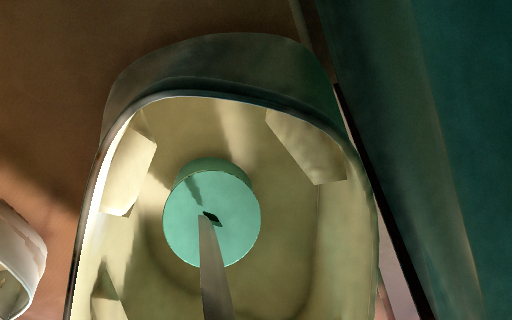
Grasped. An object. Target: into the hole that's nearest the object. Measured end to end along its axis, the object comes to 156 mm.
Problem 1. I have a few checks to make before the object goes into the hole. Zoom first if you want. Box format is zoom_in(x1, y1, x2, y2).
zoom_in(160, 170, 260, 270)
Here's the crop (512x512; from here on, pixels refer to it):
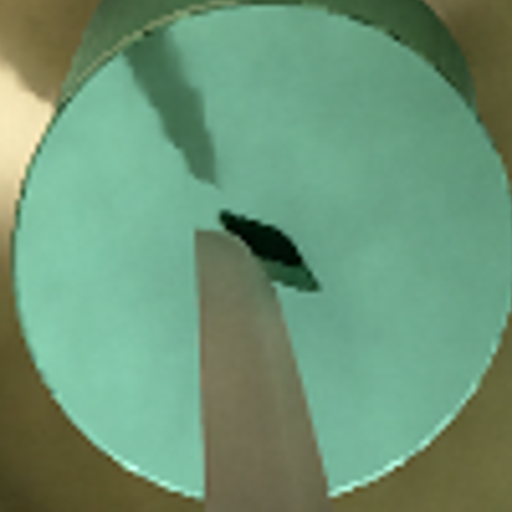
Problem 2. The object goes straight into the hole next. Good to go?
Not yet. Swing the object's tail end 8 degrees up in the image, pivoting on its leading end. Shift the object 3 mm right and 1 mm down in the image. Then push it straight in.
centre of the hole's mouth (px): (268,252)
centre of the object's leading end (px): (232,245)
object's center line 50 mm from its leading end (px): (254,420)
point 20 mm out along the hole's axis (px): (281,277)
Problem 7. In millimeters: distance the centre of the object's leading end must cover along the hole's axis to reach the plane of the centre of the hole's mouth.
Hard to tell from nearly end-on: roughly 0 to 17 mm. A look from the side would help.
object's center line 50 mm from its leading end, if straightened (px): (261,317)
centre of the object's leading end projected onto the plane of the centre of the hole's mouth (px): (230,241)
